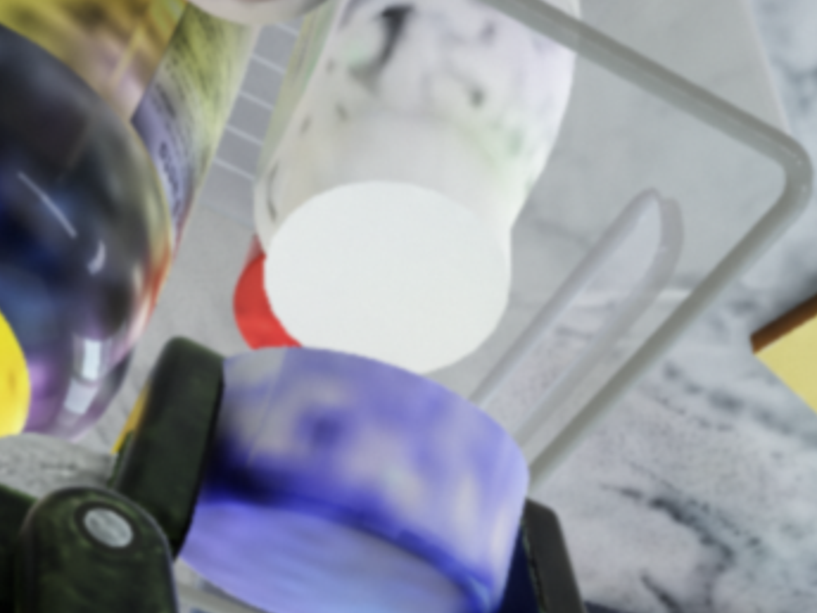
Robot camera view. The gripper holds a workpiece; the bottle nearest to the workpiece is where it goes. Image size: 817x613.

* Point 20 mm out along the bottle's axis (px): [371, 377]
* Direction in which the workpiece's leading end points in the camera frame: [0.28, -0.83, 0.48]
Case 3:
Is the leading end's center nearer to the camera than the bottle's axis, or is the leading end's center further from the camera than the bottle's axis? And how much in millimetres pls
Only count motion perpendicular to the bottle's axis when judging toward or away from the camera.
Nearer, 10 mm
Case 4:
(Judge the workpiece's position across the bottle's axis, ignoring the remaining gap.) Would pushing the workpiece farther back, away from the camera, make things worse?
No
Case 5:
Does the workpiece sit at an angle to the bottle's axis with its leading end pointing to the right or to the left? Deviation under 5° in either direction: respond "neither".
Right
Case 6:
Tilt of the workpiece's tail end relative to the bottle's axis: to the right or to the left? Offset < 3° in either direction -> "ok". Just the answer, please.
Left
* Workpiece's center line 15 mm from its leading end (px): [324, 558]
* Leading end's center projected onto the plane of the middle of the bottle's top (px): [395, 232]
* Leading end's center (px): [362, 440]
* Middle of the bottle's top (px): [386, 285]
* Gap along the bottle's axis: 41 mm
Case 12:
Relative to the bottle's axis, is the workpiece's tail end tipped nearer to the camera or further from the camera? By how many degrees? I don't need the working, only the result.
Further, 19°
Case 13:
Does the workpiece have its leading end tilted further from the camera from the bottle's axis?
No
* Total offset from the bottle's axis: 10 mm
